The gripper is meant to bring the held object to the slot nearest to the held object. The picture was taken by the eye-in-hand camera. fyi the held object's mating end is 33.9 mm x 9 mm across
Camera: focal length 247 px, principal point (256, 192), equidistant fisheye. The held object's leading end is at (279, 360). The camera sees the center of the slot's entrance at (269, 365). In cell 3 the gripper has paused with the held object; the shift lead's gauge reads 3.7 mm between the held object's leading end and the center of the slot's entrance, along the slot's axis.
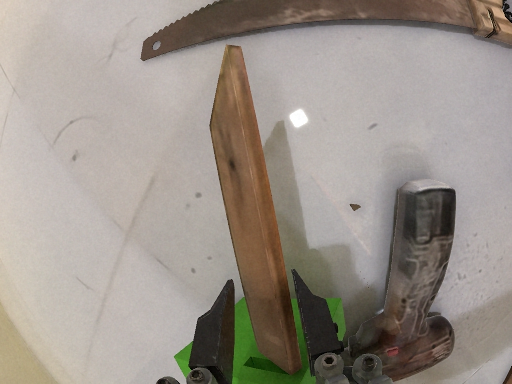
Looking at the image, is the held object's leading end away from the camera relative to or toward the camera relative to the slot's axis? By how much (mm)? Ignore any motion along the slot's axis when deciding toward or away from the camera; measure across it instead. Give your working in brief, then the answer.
Leading end at (279, 360), slot at (269, 365)
Gap along the axis ≈ 3.7 mm
Pushed straight in, it lands at (280, 363)
Its miss has a component of 1.9 px toward the camera
Scale that way ≈ 0.99 px/mm
Offset = 1.9 / 0.99 = 1.9 mm
Answer: toward, 1.9 mm

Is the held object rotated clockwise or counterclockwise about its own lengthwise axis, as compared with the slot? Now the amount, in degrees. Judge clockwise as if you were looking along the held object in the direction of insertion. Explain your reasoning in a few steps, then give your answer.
Across its leading end, its midline runs from (273, 363) to (284, 356)
Matched to the slot, that would run from (275, 364) to (282, 355)
So it's rolled about 26° clockwise
Answer: clockwise, 26°

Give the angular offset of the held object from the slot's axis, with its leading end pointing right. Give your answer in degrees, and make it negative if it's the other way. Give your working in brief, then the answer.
Leading end at (279, 360)
50 mm back along its center line: (264, 293)
If it were straight, that would be at (258, 294)
The difference has a component of 6.1 px right
At about 1.85 px/mm, that's 6.1 / 1.85 = 3.3 mm
Its rear end leans asin(3.3 / 50) = 4° that way, so its leading end points left
Answer: -4

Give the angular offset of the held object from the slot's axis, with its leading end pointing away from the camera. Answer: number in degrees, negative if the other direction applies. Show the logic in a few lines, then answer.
If it were straight, the held object would be seen about 48° from end-on
It's seen about 49° from end-on
Its rear end leans 49 - 48 = 1° away from the camera, so its leading end points toward the camera
Answer: -1
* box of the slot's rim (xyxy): [242, 356, 297, 374]
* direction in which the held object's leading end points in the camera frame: [0.19, 0.98, 0.04]
